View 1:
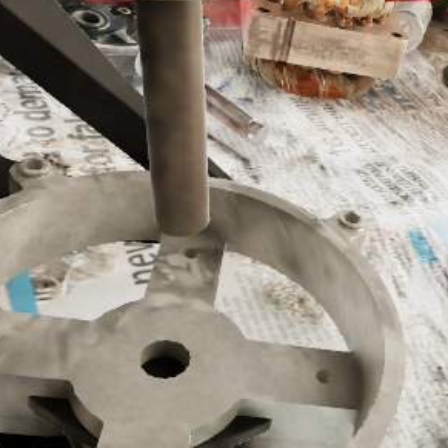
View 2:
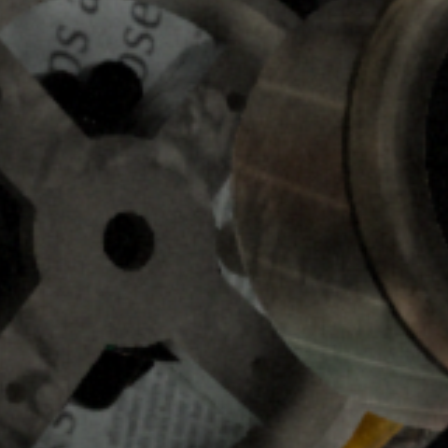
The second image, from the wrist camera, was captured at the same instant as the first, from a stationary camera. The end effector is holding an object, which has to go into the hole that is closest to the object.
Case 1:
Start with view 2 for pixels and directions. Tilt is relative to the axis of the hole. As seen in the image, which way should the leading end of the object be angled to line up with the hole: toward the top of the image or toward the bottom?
top
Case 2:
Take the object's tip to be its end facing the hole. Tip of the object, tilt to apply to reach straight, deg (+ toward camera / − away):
7°
